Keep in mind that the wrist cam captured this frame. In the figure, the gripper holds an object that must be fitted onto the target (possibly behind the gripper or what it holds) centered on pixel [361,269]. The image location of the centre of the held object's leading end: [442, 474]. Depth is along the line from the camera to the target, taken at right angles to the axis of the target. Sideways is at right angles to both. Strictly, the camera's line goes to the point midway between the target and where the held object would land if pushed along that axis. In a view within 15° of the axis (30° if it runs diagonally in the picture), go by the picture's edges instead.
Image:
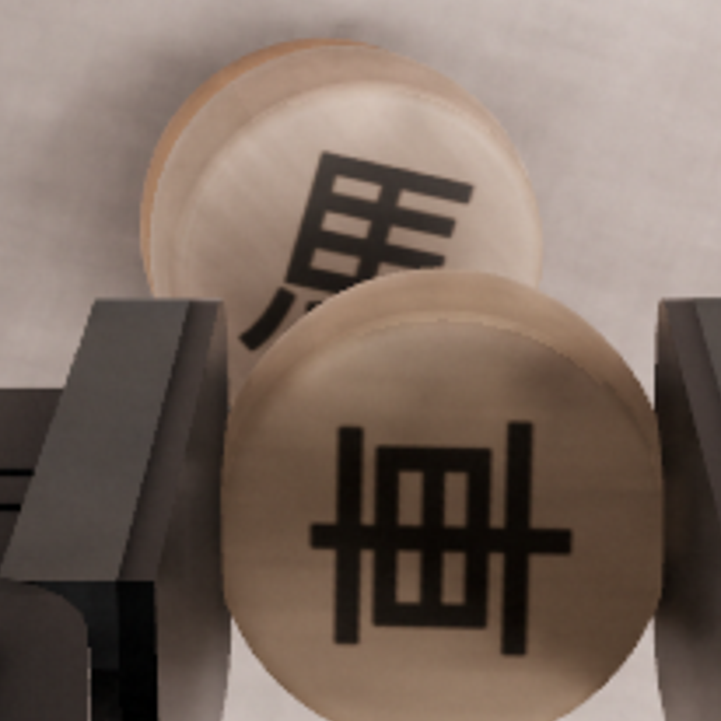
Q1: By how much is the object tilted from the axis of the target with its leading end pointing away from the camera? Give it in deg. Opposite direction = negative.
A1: +10
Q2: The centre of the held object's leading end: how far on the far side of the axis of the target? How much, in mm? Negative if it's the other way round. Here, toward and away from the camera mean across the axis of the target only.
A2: +4
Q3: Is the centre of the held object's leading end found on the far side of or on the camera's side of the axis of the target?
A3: far side
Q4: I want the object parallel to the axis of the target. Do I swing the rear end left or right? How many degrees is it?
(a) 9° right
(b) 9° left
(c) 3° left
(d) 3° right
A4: a
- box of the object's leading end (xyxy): [226, 263, 658, 680]
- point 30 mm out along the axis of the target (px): [468, 454]
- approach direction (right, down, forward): [-0.22, -0.22, 0.95]
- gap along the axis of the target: 22 mm
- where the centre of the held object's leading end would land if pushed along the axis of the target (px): [366, 335]
